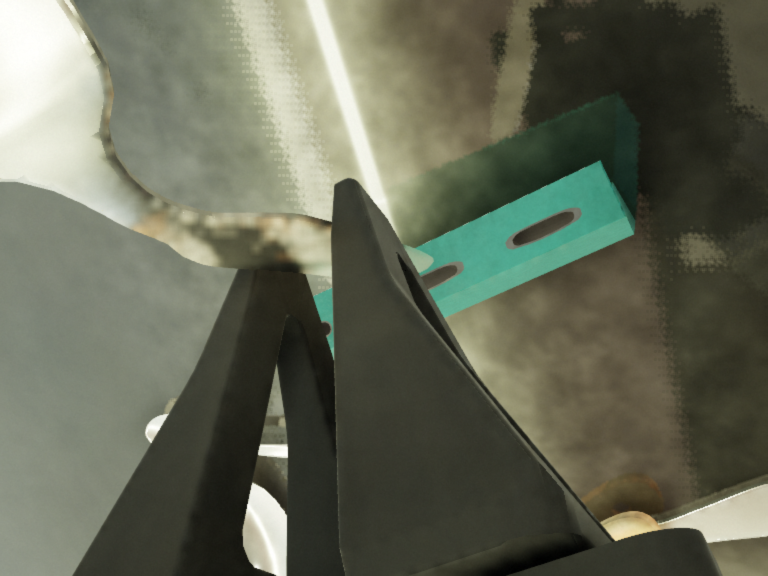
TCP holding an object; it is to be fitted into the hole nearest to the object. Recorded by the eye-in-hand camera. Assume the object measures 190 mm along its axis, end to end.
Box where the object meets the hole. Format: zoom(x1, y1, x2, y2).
zoom(370, 220, 490, 340)
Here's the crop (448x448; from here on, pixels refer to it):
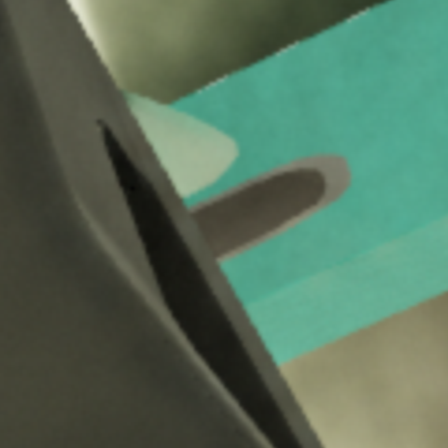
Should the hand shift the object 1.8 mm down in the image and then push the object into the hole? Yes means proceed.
Yes. It's already straight, so go ahead.
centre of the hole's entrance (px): (220, 228)
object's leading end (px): (179, 191)
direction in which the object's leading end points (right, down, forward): [0.33, 0.05, 0.94]
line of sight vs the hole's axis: 17 deg
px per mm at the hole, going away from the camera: 14.3
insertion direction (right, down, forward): [0.34, 0.05, 0.94]
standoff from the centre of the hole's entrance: 10.0 mm
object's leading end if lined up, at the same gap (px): (175, 219)
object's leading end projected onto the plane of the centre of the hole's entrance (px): (223, 201)
